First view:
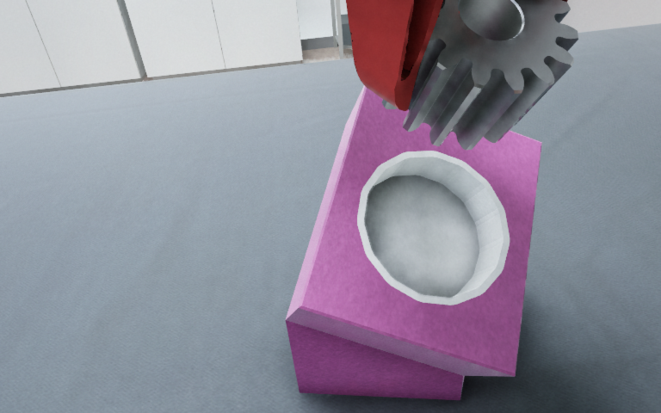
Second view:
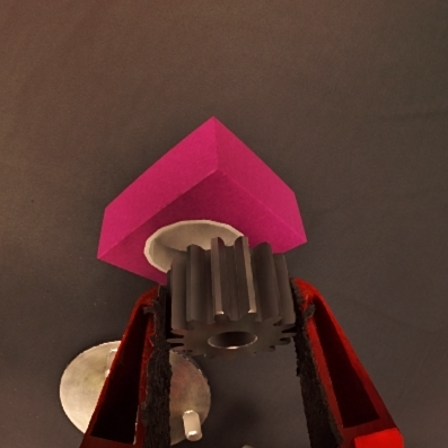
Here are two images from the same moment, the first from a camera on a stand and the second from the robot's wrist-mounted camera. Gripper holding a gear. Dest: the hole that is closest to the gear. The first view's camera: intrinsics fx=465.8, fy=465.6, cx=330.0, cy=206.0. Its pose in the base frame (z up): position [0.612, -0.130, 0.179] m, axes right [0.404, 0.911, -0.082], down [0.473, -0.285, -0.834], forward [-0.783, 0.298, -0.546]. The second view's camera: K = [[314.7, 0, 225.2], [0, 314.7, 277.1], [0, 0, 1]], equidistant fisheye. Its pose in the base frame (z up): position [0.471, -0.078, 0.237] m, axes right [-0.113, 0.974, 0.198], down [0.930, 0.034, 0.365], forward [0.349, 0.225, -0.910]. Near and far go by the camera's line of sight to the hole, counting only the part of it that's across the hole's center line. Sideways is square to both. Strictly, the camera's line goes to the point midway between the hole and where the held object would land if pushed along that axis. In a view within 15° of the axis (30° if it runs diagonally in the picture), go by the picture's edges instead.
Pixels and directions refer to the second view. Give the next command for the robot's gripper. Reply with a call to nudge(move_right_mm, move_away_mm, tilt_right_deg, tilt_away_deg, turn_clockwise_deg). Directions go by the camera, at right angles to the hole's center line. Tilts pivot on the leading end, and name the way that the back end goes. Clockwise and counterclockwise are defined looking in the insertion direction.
nudge(-12.1, 29.5, 1, 4, 0)
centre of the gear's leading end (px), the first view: (448, 82)
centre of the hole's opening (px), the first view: (435, 223)
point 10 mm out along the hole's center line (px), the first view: (449, 213)
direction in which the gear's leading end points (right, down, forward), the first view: [-0.15, 0.37, 0.92]
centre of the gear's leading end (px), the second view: (227, 273)
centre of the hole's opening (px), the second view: (196, 252)
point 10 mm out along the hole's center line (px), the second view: (197, 270)
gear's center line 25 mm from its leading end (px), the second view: (232, 339)
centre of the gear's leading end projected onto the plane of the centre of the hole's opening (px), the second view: (221, 211)
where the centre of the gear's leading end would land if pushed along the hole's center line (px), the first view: (411, 132)
